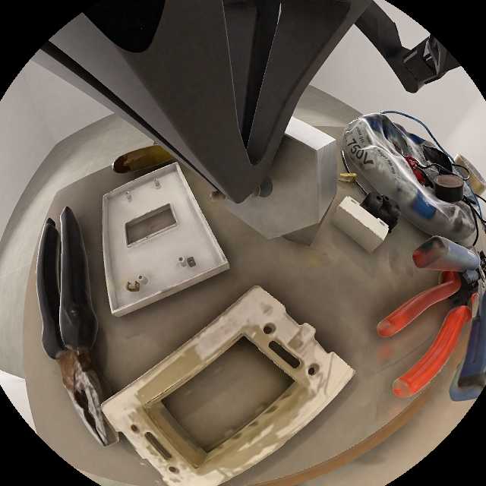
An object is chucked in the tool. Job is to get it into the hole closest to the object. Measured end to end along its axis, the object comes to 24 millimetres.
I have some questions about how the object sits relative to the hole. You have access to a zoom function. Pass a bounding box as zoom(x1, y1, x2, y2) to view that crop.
zoom(180, 140, 280, 240)
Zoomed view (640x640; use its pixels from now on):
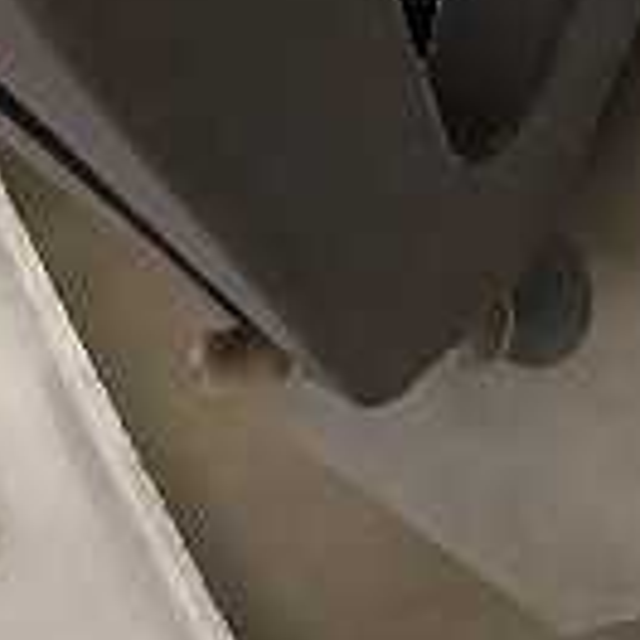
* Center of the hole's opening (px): (515, 288)
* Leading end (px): (475, 318)
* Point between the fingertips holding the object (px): (403, 308)
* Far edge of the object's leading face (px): (436, 341)
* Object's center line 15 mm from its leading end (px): (325, 343)
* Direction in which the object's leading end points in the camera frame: [0.56, -0.31, 0.77]
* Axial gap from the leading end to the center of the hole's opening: 1 mm
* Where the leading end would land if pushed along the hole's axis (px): (486, 311)
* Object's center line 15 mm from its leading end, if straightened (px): (321, 421)

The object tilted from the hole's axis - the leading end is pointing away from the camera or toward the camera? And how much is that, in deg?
Away, 11.8 degrees

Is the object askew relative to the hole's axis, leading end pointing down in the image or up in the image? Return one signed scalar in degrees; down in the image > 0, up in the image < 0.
12.5

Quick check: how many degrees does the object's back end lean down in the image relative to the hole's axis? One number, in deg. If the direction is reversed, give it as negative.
-12.5

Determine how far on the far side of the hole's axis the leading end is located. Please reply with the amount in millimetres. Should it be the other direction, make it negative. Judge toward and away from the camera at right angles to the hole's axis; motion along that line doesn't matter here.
3
